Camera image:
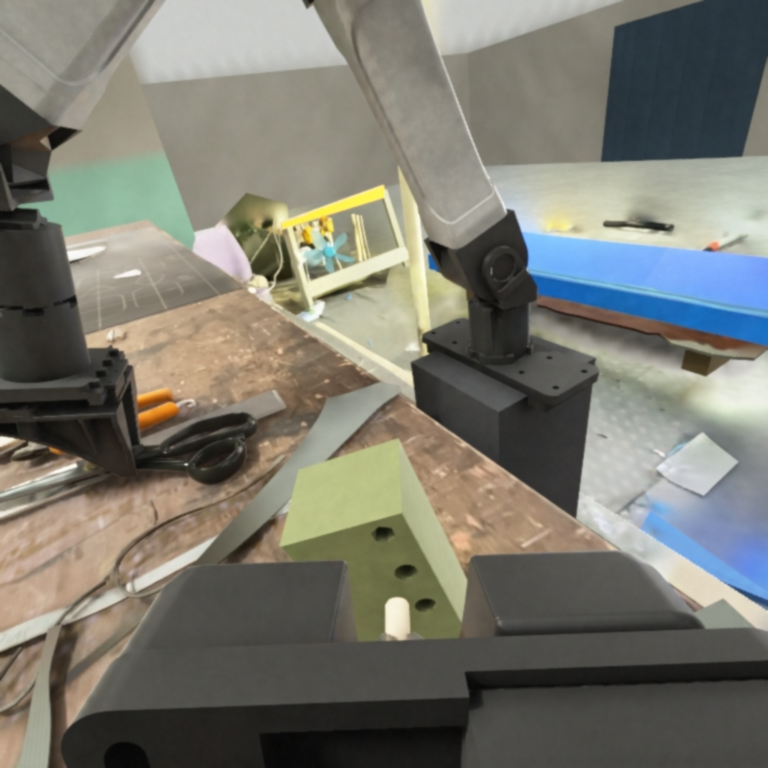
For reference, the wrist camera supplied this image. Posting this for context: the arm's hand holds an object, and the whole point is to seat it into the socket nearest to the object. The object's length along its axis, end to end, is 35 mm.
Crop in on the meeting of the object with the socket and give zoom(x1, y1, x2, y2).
zoom(280, 520, 440, 680)
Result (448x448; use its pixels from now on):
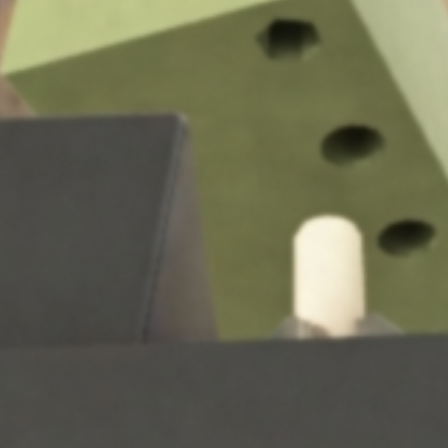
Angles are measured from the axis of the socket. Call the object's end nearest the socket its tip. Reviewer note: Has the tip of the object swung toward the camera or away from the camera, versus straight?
The tip has swung 13° toward the camera.
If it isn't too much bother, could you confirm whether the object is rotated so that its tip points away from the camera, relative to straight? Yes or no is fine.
No
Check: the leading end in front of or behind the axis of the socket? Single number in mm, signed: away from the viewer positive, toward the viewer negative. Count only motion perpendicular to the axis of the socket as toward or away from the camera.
-5.9
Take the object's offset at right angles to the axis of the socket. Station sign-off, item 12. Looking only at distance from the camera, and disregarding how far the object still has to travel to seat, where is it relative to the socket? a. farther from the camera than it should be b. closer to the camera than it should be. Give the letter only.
b
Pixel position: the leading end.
x=328, y=224
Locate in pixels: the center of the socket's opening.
x=352, y=146
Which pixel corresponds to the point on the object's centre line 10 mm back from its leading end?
x=329, y=312
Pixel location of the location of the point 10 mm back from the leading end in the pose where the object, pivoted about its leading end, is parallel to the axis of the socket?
x=330, y=304
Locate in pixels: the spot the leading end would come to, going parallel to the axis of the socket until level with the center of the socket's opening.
x=325, y=120
